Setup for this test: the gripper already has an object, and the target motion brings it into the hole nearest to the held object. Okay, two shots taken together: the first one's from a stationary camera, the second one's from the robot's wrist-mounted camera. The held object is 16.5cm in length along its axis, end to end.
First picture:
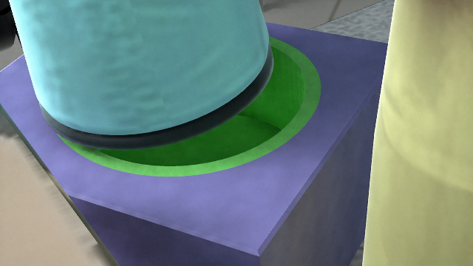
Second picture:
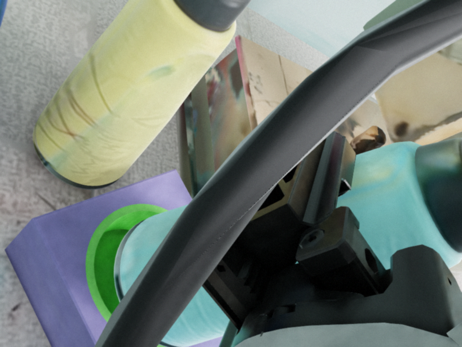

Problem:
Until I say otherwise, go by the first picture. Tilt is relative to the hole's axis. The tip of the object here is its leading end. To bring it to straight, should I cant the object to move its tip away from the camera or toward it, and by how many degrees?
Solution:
Tip away from the camera, 2°
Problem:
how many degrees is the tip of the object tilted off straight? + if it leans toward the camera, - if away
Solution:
+2°
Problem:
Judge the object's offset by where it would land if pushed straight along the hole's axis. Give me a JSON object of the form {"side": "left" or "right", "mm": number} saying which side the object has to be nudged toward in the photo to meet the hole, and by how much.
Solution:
{"side": "right", "mm": 7.3}
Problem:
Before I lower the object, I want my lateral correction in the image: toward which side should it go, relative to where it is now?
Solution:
The right.
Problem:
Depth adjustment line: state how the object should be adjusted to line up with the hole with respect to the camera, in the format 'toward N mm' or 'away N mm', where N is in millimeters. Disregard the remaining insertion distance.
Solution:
toward 1.8 mm
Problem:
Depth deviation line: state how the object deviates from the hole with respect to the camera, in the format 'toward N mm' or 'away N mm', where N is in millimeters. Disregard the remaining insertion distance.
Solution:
away 1.8 mm
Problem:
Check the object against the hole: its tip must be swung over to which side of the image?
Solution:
Left
